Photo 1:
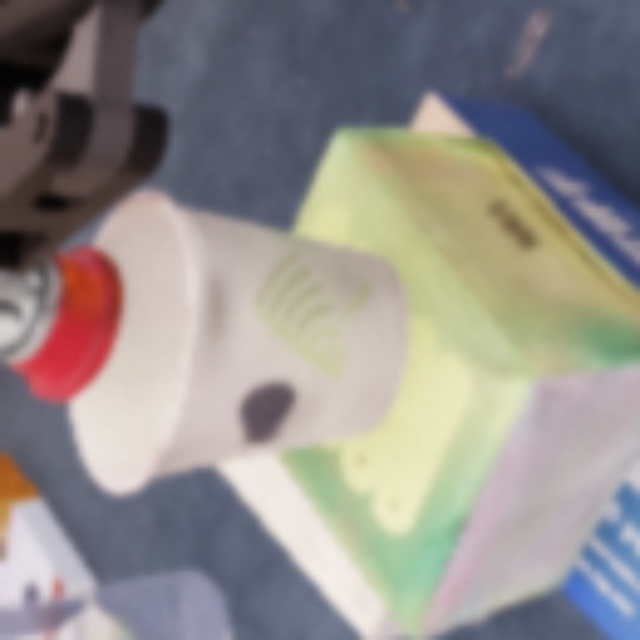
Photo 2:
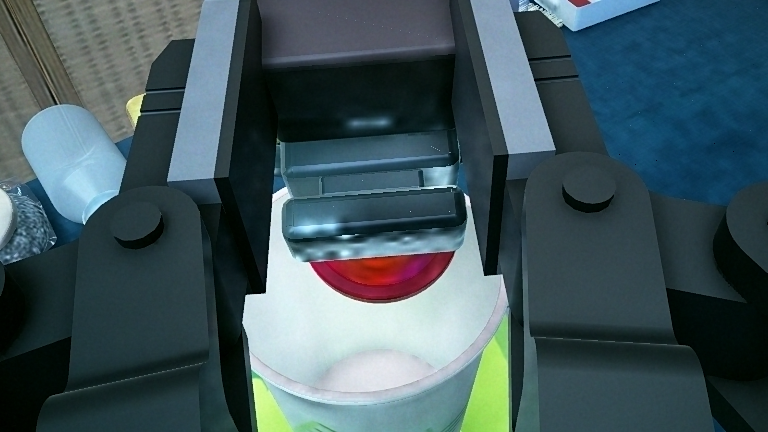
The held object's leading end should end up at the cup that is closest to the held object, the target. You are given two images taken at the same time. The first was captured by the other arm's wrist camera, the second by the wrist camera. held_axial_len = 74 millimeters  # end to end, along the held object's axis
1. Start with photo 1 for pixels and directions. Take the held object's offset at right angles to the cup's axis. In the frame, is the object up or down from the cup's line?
It's up from the line in the frame.
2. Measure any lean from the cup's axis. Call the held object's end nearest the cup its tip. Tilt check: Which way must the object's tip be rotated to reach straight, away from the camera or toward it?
The tip must be rotated 15° toward the camera.
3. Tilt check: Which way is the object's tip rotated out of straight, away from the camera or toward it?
The tip is rotated 15° away from the camera.
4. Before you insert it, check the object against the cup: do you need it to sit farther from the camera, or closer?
Closer
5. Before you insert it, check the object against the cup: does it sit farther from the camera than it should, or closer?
Farther
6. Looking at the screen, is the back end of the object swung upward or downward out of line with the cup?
upward
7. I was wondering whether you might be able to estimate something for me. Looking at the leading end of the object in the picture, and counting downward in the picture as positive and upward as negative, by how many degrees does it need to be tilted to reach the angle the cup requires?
-13°
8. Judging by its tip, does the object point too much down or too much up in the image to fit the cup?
down
